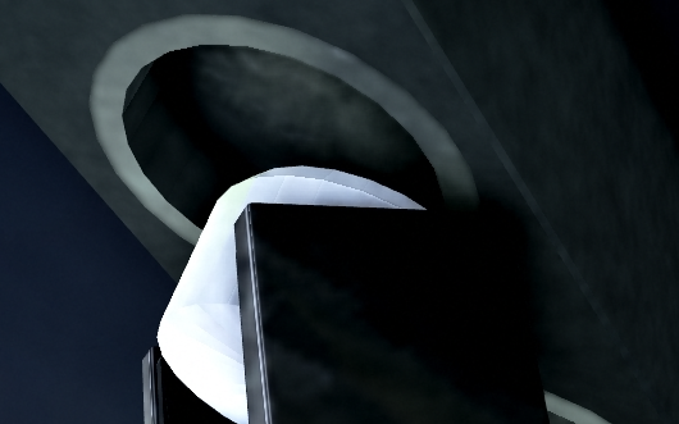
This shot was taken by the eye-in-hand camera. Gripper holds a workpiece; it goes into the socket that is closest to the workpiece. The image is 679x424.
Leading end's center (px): (356, 250)
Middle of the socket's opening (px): (278, 171)
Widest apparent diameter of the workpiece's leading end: 284 px
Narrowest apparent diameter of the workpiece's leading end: 141 px
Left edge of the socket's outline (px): (123, 100)
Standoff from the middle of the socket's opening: 2 mm
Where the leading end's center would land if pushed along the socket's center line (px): (362, 235)

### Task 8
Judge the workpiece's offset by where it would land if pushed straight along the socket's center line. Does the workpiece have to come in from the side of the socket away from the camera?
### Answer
Yes

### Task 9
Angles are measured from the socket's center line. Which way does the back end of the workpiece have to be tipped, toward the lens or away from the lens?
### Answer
Toward the lens
